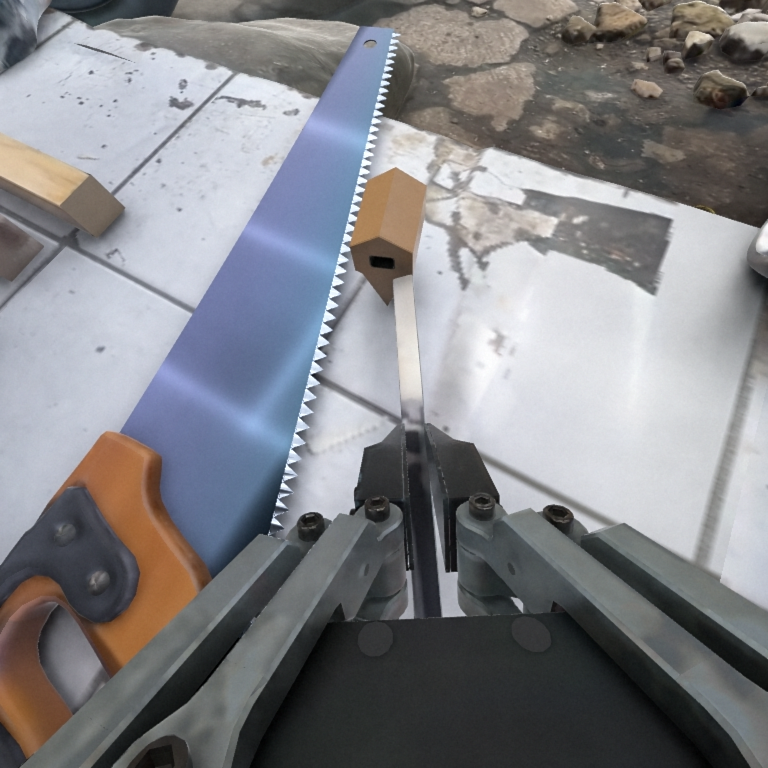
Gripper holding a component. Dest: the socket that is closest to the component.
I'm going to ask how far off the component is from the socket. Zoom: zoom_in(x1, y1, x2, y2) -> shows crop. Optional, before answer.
zoom_in(370, 220, 480, 330)
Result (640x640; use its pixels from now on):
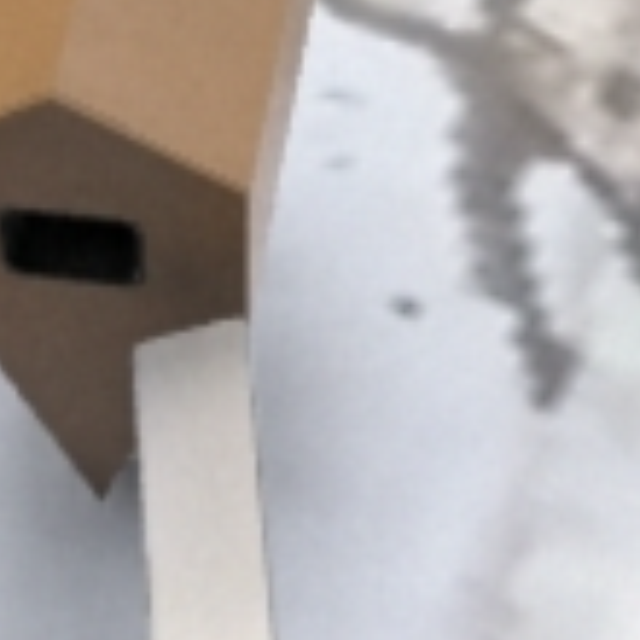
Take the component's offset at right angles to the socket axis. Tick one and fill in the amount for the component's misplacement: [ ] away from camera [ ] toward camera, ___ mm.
Away from camera, 3 mm
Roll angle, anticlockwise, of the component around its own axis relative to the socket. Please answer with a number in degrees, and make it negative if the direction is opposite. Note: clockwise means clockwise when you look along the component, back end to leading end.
8
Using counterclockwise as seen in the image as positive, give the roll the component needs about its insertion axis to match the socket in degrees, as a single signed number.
-8
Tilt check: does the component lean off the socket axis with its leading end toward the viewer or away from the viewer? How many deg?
away, 6 deg
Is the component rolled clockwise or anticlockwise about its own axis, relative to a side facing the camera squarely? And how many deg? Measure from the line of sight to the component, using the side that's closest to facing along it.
anticlockwise, 6 deg
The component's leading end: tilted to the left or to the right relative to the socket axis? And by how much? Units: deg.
left, 13 deg
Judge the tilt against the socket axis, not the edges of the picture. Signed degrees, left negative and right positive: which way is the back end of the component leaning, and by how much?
+13°
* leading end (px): [193, 350]
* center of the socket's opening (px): [70, 248]
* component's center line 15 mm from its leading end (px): [205, 500]
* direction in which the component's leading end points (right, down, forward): [-0.04, -0.92, 0.39]
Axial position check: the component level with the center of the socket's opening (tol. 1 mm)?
no
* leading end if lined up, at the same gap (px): [58, 298]
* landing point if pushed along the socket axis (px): [203, 300]
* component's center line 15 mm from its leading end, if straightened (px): [161, 506]
